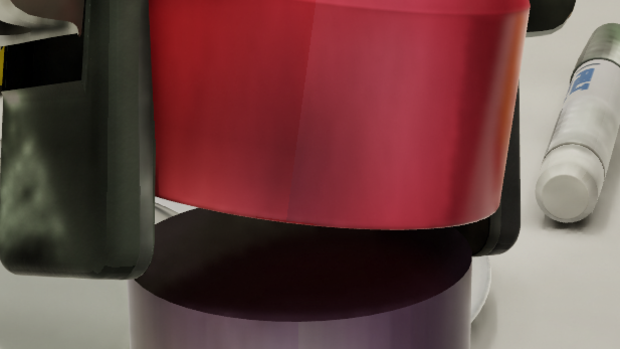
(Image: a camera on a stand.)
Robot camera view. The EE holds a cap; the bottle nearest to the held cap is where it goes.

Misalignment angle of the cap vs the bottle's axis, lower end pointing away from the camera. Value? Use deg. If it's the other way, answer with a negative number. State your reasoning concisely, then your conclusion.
If it were straight, the cap would be seen about 70° from end-on
It's seen about 79° from end-on
Its rear end leans 79 - 70 = 9° away from the camera, so its lower end points towards the camera
Answer: -9
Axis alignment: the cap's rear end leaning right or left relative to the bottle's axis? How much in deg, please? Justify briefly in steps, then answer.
Lower end at [289, 177]
20 mm back along its center line: [311, 11]
If it were straight, that would be at [287, 14]
The difference has a component of 24.0 px right
At about 8.57 px/mm, that's 24.0 / 8.57 = 2.8 mm
Its rear end leans asin(2.8 / 20) = 8° that way, so its lower end points left
Answer: 8° right
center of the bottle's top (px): [298, 253]
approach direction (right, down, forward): [0.00, 0.94, 0.35]
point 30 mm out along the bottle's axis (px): [295, 12]
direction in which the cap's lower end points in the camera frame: [-0.13, 0.97, 0.21]
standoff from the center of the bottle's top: 9.8 mm
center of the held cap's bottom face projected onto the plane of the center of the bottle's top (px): [290, 253]
